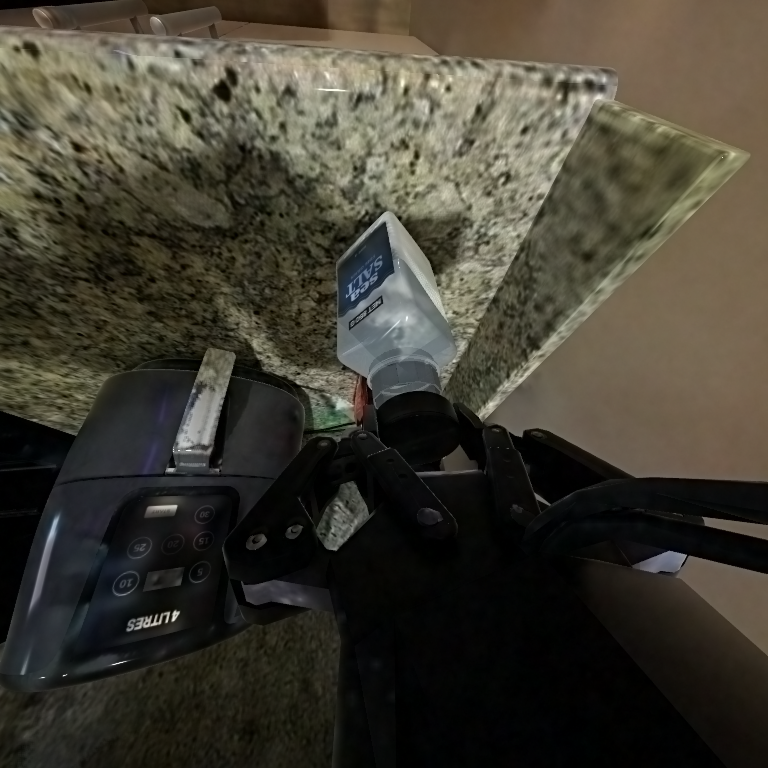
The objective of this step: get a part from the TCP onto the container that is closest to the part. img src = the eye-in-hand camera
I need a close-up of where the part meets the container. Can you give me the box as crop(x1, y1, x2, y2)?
crop(360, 350, 480, 470)
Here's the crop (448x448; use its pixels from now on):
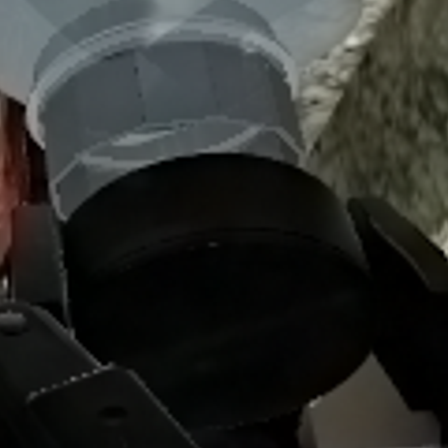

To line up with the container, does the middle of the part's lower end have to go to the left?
Yes

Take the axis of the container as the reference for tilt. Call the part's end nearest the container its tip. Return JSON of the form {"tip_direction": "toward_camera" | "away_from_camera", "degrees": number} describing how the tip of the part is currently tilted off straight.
{"tip_direction": "away_from_camera", "degrees": 15.8}

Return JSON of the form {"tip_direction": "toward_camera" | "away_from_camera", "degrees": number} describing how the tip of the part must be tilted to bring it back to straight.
{"tip_direction": "toward_camera", "degrees": 15.8}
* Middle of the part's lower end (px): (201, 258)
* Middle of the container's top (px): (177, 186)
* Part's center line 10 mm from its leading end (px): (210, 304)
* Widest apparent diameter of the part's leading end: 305 px
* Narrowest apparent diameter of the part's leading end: 191 px
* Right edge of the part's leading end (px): (355, 233)
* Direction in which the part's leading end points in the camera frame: [-0.06, -0.68, 0.73]
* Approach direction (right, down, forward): [-0.10, -0.85, 0.52]
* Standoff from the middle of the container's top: 0.015 m
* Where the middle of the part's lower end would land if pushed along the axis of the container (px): (188, 184)
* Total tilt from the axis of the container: 15.8 deg
